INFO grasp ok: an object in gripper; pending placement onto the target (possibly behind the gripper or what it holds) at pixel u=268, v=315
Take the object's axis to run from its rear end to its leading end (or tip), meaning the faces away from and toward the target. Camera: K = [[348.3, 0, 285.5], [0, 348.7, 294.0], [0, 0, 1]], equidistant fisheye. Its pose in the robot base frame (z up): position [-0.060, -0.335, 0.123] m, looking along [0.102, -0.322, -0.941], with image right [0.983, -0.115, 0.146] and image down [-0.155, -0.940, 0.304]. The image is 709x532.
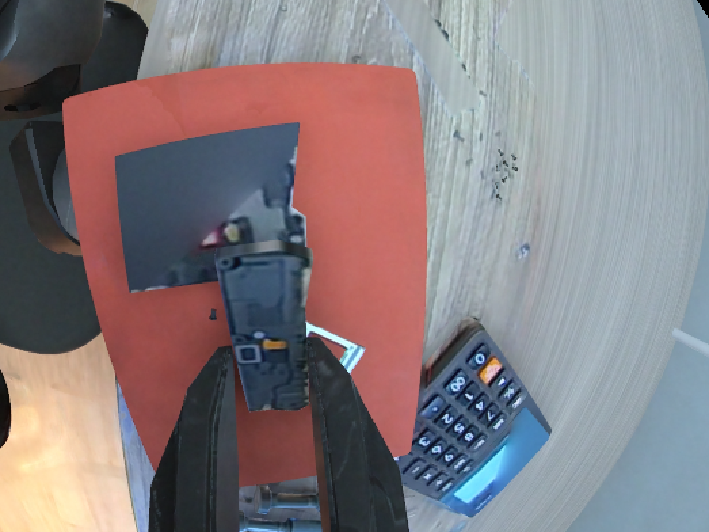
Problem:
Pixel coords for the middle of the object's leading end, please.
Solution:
x=272, y=343

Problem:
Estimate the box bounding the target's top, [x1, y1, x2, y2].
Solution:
[60, 64, 416, 495]

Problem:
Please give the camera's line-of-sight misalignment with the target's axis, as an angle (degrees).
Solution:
22°

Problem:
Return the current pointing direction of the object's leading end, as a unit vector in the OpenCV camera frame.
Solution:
[-0.06, -0.67, 0.74]

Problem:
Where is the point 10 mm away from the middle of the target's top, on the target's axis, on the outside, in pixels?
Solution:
x=271, y=327

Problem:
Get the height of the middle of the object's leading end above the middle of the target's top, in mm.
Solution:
19.3 mm

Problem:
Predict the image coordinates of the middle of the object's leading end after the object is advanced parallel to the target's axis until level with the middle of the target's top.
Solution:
x=266, y=317

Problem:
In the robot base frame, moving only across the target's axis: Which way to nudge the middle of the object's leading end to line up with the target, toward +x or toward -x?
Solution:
+x

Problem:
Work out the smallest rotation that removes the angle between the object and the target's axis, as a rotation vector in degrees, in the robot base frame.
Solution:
[-23, 7, 0]

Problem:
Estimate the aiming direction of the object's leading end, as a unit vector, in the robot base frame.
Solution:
[0.12, 0.39, -0.91]

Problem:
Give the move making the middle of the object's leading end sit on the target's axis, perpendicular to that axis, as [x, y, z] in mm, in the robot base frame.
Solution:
[0.7, 0.6, 0.0]

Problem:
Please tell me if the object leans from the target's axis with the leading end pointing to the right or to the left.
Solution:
Right

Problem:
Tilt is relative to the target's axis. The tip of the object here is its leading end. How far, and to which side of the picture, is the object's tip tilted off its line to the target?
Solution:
9° to the right

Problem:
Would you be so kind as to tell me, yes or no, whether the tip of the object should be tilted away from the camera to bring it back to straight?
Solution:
Yes

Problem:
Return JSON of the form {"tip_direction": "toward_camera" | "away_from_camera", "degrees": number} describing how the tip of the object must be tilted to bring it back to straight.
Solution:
{"tip_direction": "away_from_camera", "degrees": 23}

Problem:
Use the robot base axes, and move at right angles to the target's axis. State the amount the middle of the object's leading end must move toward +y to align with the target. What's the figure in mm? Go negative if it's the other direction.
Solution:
0.6

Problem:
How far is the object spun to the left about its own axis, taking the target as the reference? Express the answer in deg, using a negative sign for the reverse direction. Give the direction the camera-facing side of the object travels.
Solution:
-1

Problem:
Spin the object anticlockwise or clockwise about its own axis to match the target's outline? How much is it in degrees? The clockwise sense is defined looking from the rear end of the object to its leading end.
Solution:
Anticlockwise, 1°

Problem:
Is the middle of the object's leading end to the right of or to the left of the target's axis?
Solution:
Left
